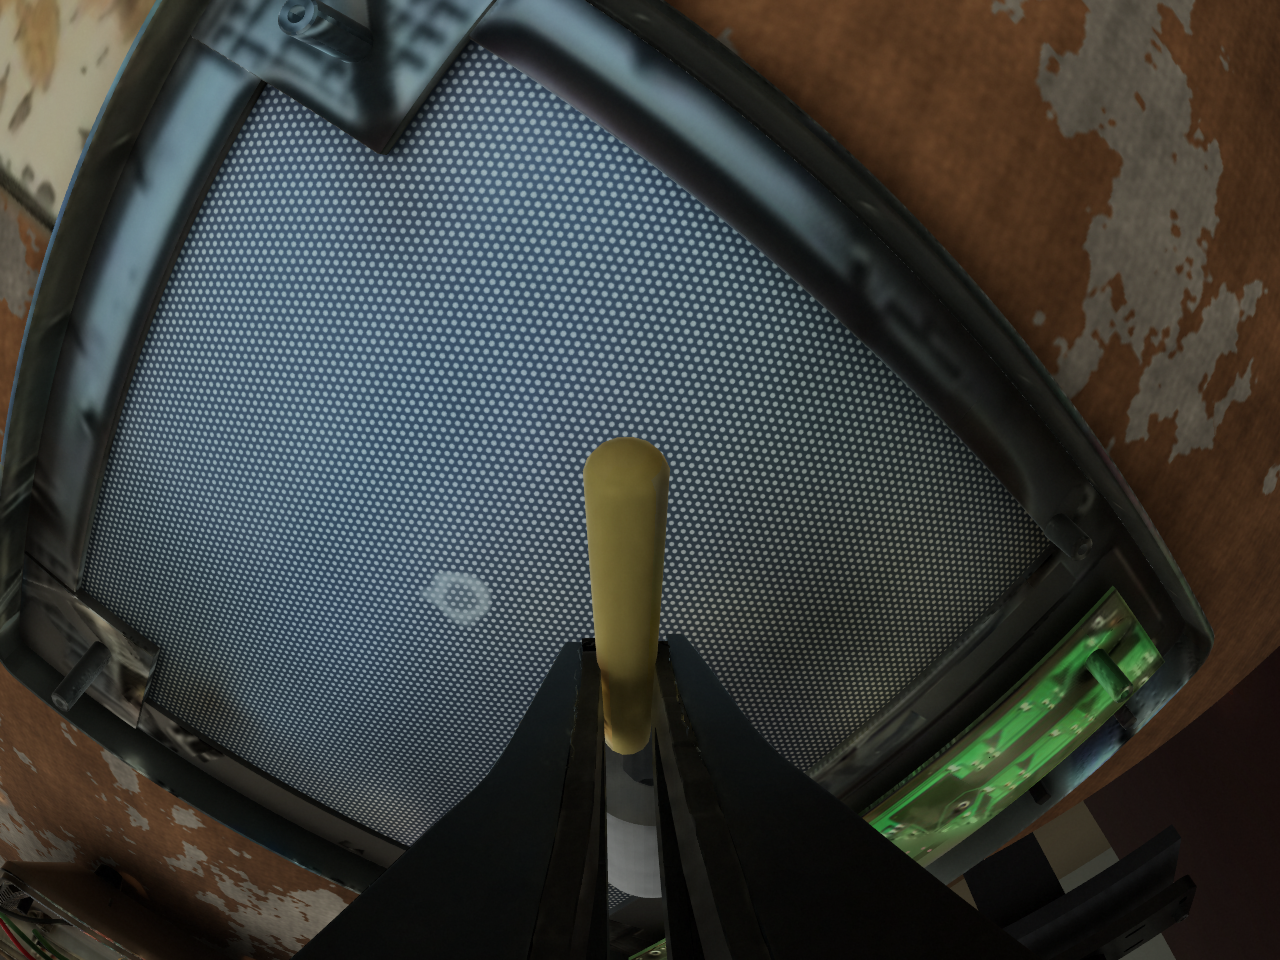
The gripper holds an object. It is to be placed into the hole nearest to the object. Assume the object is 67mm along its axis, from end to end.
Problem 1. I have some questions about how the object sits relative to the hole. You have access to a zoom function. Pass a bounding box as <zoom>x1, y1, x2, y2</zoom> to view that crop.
<zoom>500, 590, 750, 840</zoom>
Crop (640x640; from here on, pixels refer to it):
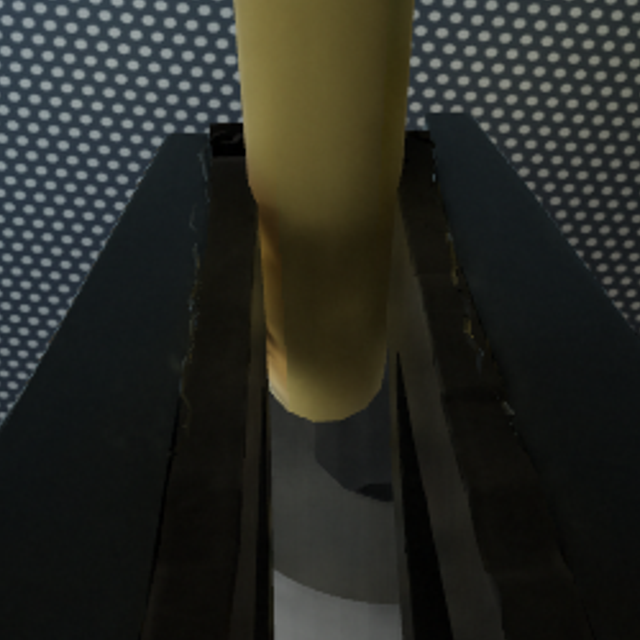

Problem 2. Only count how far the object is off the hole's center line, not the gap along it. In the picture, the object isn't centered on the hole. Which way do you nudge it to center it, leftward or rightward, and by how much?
Rightward, 5 mm

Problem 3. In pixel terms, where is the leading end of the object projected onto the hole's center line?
(396, 379)

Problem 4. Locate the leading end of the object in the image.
(325, 377)

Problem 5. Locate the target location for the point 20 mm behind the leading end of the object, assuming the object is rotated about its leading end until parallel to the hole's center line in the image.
(318, 211)

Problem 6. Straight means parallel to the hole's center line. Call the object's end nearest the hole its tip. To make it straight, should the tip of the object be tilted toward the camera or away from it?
The tip should be tilted 8° toward the camera.

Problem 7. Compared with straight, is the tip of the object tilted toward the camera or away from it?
The tip is tilted 8° away from the camera.

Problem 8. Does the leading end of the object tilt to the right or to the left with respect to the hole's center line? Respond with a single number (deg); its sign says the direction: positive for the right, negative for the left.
-1

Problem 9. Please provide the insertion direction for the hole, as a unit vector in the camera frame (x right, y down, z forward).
[0.00, 0.78, 0.62]

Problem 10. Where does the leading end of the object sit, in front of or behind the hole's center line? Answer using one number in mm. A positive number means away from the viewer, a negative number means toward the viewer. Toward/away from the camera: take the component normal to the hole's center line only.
0

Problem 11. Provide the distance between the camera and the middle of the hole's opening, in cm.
12.1 cm

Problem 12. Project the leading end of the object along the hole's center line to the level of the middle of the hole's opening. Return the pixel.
(326, 417)

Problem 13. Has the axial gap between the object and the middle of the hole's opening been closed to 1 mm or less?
no

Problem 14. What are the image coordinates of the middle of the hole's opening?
(395, 418)
